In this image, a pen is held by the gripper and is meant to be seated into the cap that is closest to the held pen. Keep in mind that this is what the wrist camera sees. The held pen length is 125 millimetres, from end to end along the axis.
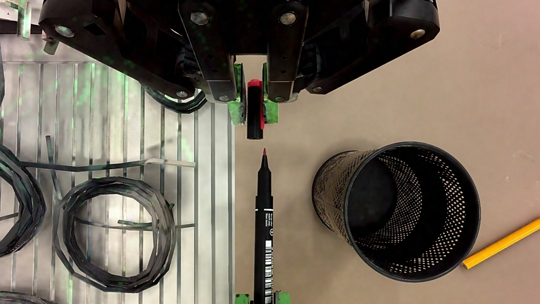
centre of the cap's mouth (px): (255, 138)
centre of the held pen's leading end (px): (264, 147)
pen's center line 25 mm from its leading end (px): (264, 186)
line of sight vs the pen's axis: 73°
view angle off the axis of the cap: 85°
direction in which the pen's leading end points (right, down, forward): [0.00, -0.96, 0.28]
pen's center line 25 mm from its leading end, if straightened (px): (264, 186)
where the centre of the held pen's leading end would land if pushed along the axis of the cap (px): (264, 138)

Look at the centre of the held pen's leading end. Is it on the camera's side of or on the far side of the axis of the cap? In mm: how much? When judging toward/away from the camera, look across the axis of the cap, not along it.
Can't tell exactly from this view: somewhere between 8 mm to the camera's side and 20 mm to the far side. A closer look or another angle would help.

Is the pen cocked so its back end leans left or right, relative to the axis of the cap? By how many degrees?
1° left

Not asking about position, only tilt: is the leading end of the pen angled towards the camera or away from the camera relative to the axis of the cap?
away
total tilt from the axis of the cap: 14°
